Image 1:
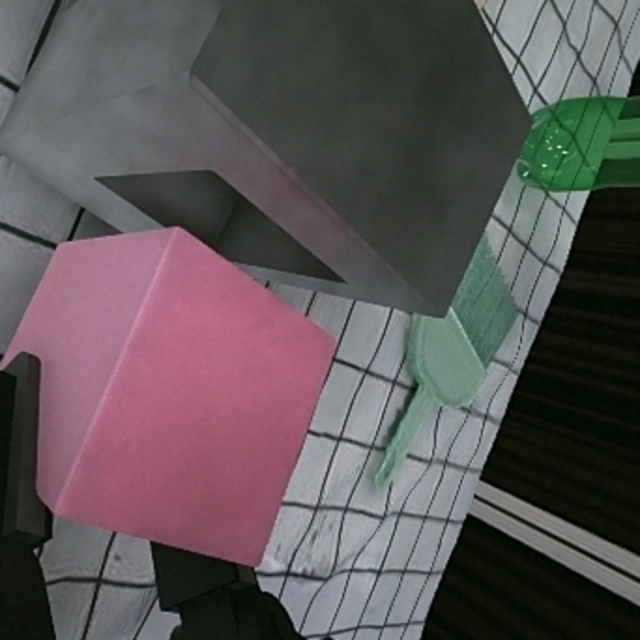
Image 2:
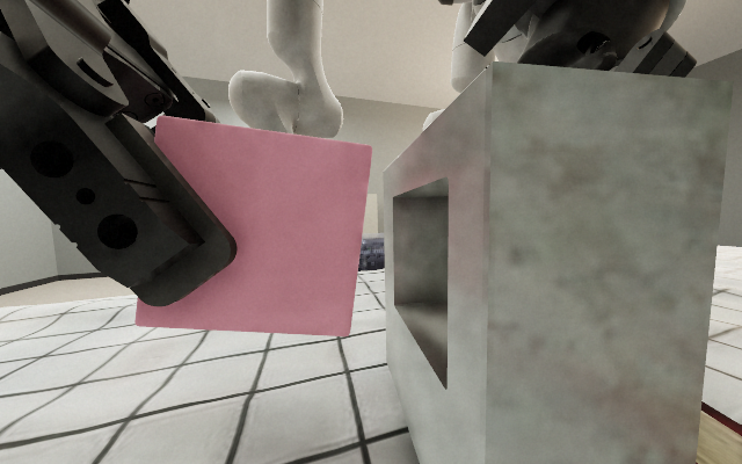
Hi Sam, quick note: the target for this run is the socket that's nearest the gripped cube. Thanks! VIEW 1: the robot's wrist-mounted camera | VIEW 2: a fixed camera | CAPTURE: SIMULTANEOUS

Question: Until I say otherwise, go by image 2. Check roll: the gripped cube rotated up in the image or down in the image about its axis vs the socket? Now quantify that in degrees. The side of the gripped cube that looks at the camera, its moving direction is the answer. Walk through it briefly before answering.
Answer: Across its leading end, its midline runs from [348, 304] to [365, 169]
Matched to the socket, that would run from [348, 303] to [365, 168]
So it's rolled about 2° up in the image
Answer: 2° up
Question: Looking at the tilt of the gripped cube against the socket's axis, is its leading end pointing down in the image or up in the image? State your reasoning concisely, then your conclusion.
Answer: Leading end at [356, 237]
30 mm back along its center line: [272, 227]
If it were straight, that would be at [271, 240]
The difference has a component of 13.2 px up in the image
At about 2.83 px/mm, that's 13.2 / 2.83 = 4.7 mm
Its tail end leans asin(4.7 / 30) = 9° that way, so its leading end points down in the image
Answer: down
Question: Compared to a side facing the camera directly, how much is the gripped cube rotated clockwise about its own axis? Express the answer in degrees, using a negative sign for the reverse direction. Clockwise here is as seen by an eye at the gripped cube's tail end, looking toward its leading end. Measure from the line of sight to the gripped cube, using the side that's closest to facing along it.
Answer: 3
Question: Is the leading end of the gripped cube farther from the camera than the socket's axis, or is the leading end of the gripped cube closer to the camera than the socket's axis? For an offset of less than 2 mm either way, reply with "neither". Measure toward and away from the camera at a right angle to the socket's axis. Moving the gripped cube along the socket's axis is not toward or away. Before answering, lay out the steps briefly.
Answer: Image 2: leading end at [356, 237], socket at [411, 264]
Image 1: leading end at [186, 285], socket at [209, 226]
Let g be the gap along the axis, d the offset away from image 2's camera, and s the offset downward in image 2
s ≈ -10.7 mm
In image 2 it looks 19.1 mm out along the axis: 0.95 g + 0.31 d + 0.02 s = 19.1
In image 1 it looks 1.1 mm across the axis (right is positive): -0.87 d - 0.48 s = 1.1
Solving: g = 18.8 mm, d = 4.6 mm
Answer: farther
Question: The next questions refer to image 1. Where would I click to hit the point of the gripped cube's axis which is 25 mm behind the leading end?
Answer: [147, 381]
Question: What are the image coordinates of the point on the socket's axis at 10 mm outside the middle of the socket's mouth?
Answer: [193, 259]
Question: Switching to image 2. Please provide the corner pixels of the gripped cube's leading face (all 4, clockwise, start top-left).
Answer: [374, 144], [350, 339], [347, 285], [360, 182]
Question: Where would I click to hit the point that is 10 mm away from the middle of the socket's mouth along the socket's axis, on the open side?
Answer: [384, 266]
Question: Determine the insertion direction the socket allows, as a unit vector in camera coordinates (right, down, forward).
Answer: [0.99, -0.03, 0.14]
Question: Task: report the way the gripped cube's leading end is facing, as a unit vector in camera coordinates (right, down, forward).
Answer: [0.99, 0.12, 0.12]
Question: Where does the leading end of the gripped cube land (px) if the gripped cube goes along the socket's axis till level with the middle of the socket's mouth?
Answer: [406, 235]
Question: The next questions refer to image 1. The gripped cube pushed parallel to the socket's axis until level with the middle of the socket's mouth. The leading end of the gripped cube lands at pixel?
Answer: [219, 216]
